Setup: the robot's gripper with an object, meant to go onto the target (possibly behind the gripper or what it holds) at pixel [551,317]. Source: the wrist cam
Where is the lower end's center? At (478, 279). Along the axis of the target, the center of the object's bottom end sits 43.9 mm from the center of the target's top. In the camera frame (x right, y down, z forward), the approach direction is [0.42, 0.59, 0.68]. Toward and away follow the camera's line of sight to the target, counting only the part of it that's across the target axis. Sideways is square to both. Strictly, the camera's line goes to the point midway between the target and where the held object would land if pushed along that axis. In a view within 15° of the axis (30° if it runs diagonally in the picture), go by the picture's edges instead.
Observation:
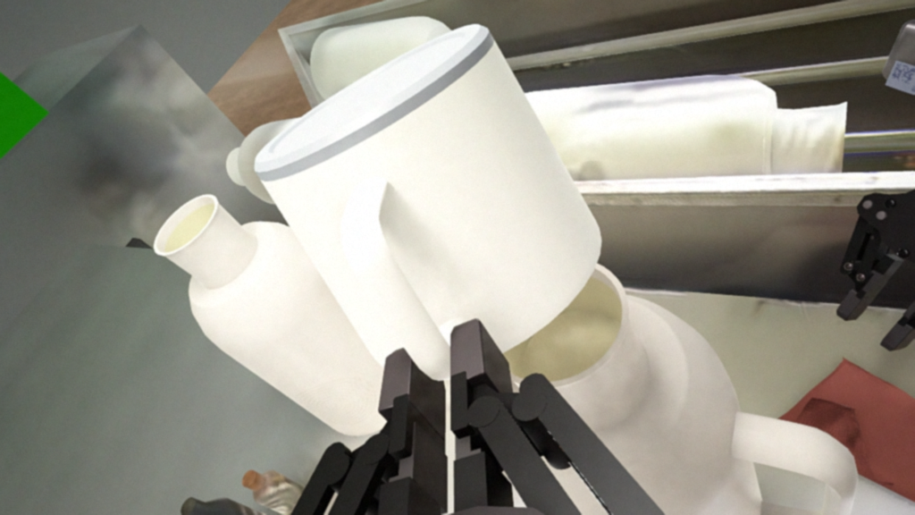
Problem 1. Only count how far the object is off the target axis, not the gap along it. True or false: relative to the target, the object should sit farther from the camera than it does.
True

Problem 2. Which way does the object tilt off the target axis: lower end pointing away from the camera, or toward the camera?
Toward

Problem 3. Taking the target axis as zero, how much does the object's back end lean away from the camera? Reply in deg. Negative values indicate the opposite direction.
18.0
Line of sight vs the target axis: 36.5°
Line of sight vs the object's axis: 61.6°
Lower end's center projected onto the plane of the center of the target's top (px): (521, 339)
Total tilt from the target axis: 18.2°
